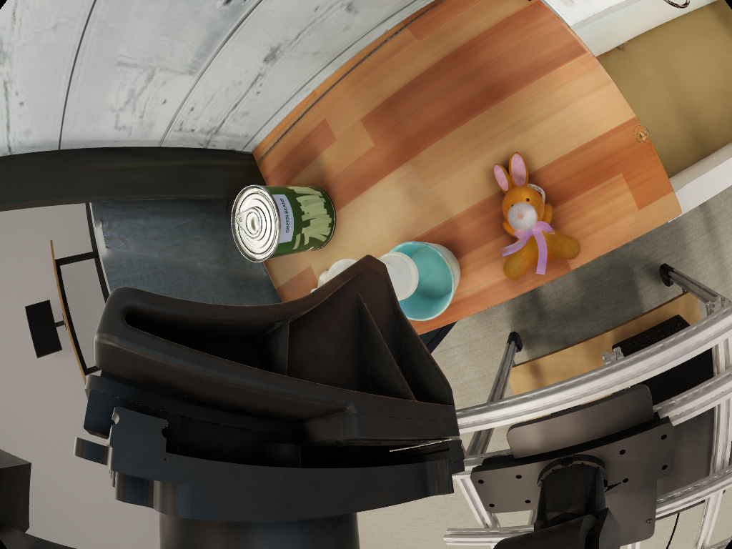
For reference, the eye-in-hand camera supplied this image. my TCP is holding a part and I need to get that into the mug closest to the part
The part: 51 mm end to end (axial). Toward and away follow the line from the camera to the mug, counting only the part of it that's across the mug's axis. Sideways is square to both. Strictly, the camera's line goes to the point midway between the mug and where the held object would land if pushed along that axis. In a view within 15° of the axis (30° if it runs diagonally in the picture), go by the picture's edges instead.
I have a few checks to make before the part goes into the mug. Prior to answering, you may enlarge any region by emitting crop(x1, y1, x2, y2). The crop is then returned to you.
crop(310, 180, 510, 380)
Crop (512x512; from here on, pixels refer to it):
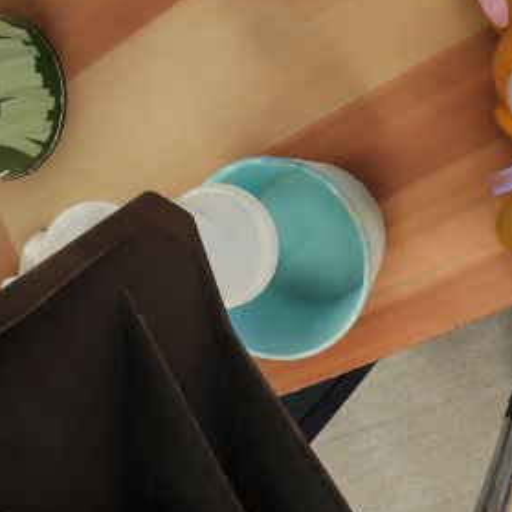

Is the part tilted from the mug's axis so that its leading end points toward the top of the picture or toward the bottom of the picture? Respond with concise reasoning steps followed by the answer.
Leading end at (222, 244)
10 mm back along its center line: (202, 250)
If it were straight, that would be at (203, 253)
The difference has a component of 2.9 px toward the top of the picture
At about 4.39 px/mm, that's 2.9 / 4.39 = 0.7 mm
Its tail end leans asin(0.7 / 10) = 4° that way, so its leading end points toward the bottom of the picture
Final answer: Down

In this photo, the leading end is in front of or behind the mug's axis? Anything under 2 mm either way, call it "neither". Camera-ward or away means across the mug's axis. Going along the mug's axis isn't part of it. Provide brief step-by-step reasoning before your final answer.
Leading end at (222, 244), mug at (268, 261)
Gap along the axis ≈ 33.8 mm
Pushed straight in, it lands at (276, 220)
Its miss has a component of 25.8 px toward the viewer
Scale that way ≈ 3.25 px/mm
Offset = 25.8 / 3.25 = 7.9 mm
Final answer: In front
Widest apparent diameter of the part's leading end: 123 px
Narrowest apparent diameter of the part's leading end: 108 px
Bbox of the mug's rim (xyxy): [182, 162, 363, 354]
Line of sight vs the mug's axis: 26 degrees
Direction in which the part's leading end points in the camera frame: [0.54, -0.13, 0.83]
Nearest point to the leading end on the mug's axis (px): (215, 292)
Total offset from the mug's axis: 12.2 mm
